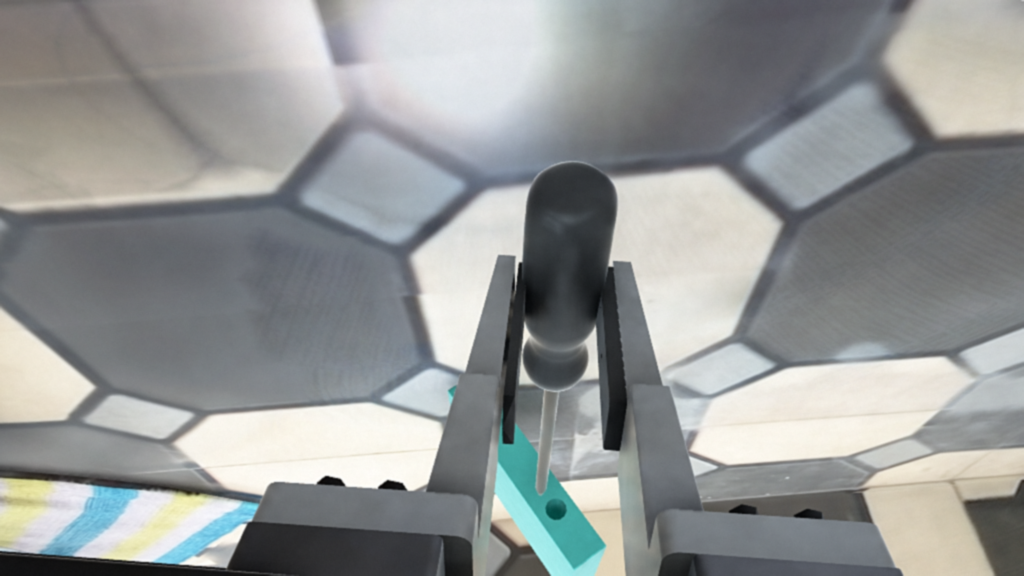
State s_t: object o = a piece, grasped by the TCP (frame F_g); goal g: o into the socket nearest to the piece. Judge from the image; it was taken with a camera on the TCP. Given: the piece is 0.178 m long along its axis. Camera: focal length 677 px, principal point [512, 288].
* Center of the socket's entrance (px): [556, 509]
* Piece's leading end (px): [540, 494]
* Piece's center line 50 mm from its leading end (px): [545, 446]
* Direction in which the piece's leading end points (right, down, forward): [0.00, 0.57, 0.82]
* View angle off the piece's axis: 18.2 deg
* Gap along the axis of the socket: 23 mm
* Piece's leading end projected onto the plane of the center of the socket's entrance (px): [538, 511]
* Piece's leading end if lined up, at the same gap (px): [558, 491]
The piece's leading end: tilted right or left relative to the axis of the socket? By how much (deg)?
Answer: Left, 0.5 deg
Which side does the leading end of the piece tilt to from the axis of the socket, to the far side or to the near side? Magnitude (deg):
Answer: Near side, 0.3 deg
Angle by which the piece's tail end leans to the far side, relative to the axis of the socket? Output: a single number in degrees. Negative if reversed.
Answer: +0.3
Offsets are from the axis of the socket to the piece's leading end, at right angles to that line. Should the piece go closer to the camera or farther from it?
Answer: Farther
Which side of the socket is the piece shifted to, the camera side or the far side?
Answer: The camera side, 2 mm.
